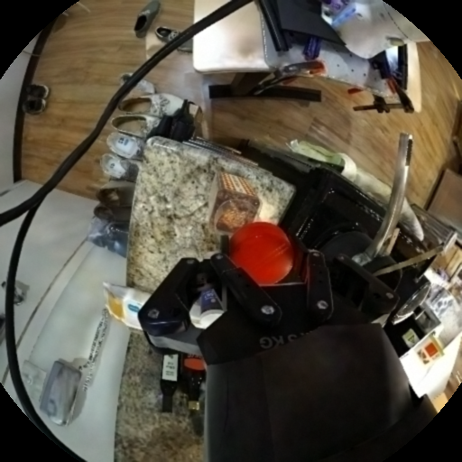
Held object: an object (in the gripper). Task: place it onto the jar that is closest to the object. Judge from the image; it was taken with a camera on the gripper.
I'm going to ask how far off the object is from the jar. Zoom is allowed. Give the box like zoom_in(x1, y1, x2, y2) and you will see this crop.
zoom_in(190, 170, 320, 300)
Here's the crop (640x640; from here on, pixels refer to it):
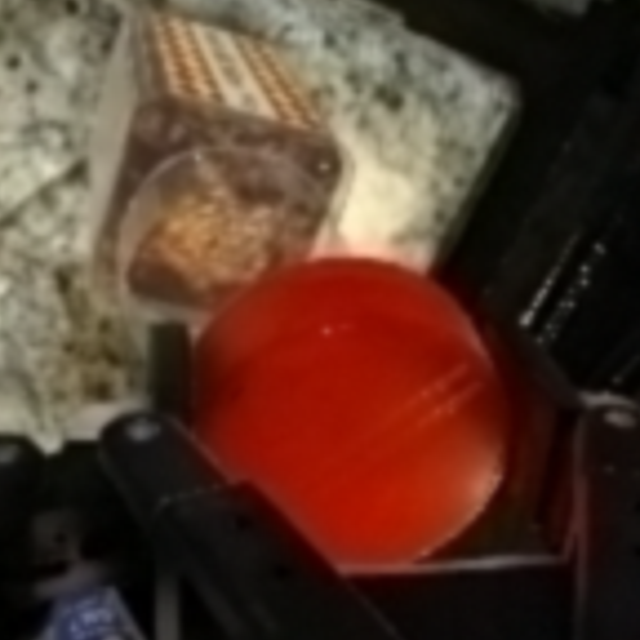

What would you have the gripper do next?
Tilt the object's rear end 2.9 degrees right and 4.4 degrees farther from the camera, pivoting on its leading end. Shift the object 11.1 mm left and 4.9 mm closer to the camera. Then push it straight on.
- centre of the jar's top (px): (240, 295)
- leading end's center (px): (334, 395)
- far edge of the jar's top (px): (272, 384)
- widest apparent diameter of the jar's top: 233 px
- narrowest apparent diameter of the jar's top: 199 px
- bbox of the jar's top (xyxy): [122, 187, 354, 390]
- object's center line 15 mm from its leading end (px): (347, 442)
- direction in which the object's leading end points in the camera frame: [-0.04, -0.45, 0.89]
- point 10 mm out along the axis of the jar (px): (247, 319)
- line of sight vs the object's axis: 34.3 degrees
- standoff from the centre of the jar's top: 36.9 mm
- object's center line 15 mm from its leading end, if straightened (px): (353, 445)
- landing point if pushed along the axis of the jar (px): (295, 296)
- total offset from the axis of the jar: 12.2 mm
